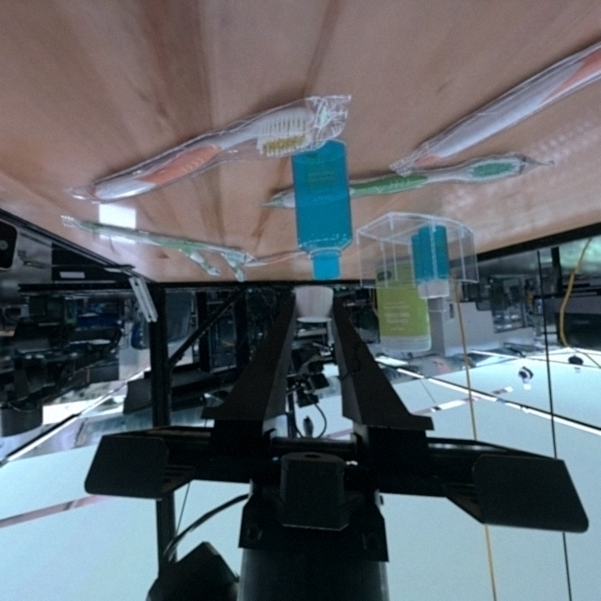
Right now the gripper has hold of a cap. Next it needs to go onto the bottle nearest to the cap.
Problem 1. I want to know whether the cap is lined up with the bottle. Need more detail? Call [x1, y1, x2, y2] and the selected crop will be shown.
[270, 230, 370, 330]
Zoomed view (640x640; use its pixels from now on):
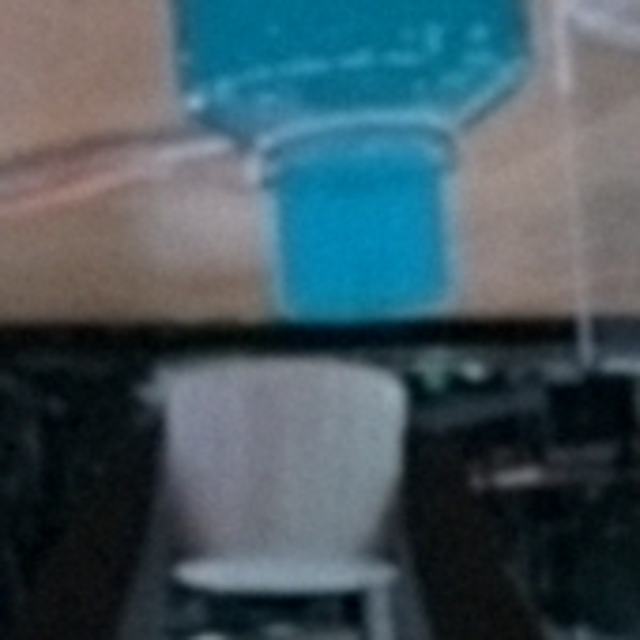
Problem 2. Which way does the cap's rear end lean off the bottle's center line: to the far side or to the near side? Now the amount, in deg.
near side, 10°
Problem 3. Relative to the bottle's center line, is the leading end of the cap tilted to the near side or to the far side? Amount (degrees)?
far side, 10°
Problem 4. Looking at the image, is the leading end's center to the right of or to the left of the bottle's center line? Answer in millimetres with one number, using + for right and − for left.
-9
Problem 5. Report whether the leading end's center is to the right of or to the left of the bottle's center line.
left
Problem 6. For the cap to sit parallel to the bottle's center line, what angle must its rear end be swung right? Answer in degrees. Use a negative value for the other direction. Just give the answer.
3
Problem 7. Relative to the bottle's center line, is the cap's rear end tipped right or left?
left
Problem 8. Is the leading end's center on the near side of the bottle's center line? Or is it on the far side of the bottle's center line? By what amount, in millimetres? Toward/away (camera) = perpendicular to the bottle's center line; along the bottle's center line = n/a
Hard to tell from this view: somewhere between 11 mm to the near side and 0 mm. I'd look again from closer, or from another side.
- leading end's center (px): (284, 392)
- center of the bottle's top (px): (366, 305)
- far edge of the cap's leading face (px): (288, 420)
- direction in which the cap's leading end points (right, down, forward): [0.01, -0.98, 0.22]
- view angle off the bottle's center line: 81°
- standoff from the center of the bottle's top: 9 mm
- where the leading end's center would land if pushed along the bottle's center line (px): (279, 307)
